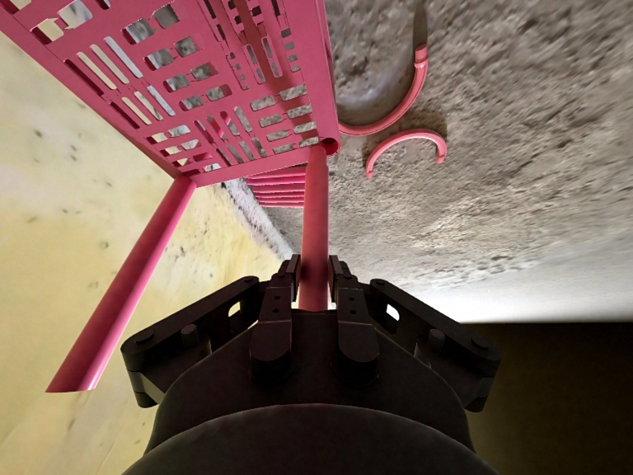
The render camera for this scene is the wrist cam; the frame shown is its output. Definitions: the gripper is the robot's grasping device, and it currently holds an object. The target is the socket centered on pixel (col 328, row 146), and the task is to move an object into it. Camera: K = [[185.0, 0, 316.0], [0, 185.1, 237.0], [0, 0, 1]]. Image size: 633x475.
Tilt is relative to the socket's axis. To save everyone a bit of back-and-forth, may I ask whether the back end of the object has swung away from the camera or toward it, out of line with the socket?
Away
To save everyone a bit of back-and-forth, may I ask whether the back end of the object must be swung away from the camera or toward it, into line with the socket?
Toward
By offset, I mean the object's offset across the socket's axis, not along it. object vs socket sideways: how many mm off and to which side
12.3 mm, left
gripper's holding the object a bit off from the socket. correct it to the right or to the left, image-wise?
to the right
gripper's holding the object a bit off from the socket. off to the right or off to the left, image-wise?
to the left
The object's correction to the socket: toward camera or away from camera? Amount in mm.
Toward camera, 2.8 mm.
